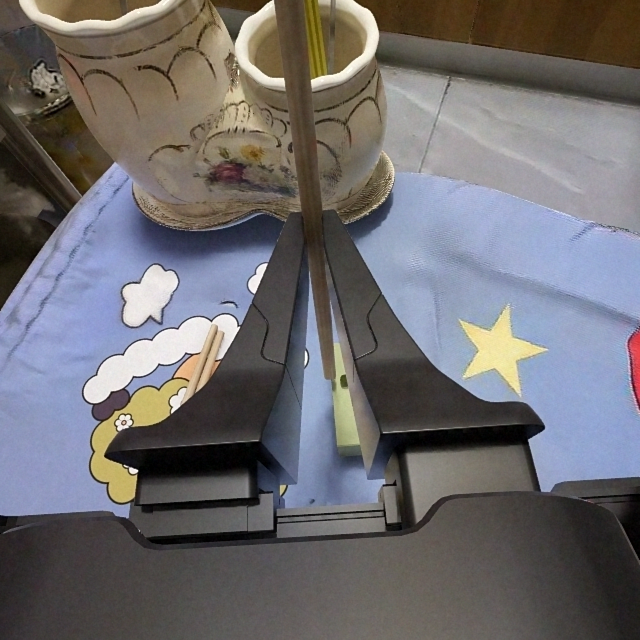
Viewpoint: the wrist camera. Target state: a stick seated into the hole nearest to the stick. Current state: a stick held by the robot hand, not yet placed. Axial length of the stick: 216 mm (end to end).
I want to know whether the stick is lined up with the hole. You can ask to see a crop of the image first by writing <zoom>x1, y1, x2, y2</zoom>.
<zoom>280, 320, 380, 420</zoom>
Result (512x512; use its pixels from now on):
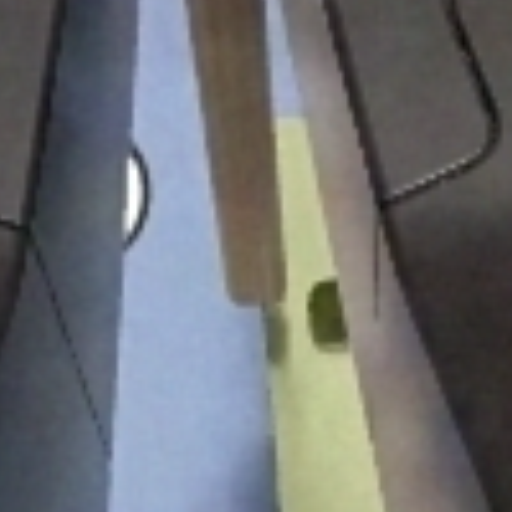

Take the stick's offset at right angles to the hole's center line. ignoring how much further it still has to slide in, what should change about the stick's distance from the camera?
make it closer

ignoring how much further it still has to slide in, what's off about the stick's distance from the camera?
it's too far

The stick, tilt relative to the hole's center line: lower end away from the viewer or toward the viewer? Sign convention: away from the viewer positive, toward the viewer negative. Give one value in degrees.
-2.3

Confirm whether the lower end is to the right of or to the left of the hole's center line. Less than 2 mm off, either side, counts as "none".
left

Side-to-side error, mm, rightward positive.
-9.0 mm
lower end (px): (256, 279)
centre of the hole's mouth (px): (348, 315)
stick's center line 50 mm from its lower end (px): (233, 69)
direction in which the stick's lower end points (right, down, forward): [0.06, 0.46, 0.89]
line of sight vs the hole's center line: 17.2 deg
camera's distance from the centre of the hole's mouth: 25.0 cm
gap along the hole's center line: 11.0 mm
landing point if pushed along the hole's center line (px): (262, 311)
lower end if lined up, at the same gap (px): (344, 283)
